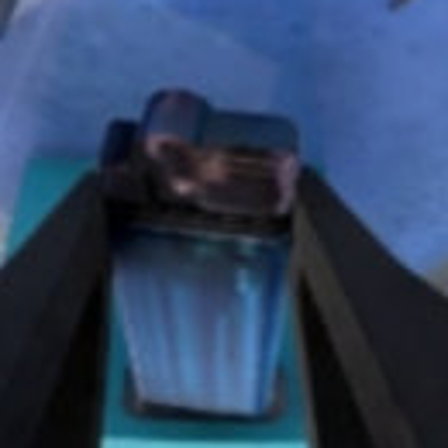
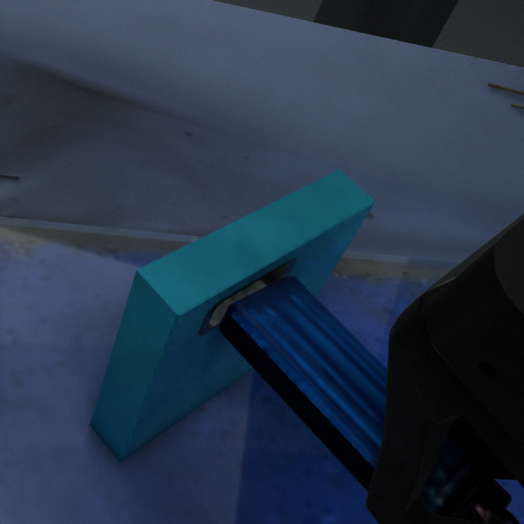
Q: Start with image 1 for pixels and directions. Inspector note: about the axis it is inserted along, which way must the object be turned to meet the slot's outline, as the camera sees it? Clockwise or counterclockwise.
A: counterclockwise

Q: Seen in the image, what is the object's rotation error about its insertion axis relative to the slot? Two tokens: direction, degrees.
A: clockwise 7

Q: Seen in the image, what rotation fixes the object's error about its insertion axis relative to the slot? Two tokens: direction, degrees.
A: anticlockwise 7

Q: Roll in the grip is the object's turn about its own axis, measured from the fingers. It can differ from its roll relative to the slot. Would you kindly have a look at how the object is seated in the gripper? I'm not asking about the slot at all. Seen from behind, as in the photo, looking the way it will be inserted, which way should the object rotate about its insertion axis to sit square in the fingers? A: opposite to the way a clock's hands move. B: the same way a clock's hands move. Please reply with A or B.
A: A

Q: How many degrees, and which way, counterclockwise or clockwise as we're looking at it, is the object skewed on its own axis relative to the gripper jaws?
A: 10 degrees clockwise

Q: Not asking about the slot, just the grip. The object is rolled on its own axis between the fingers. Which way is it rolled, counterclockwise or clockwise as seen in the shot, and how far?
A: Clockwise, 10°
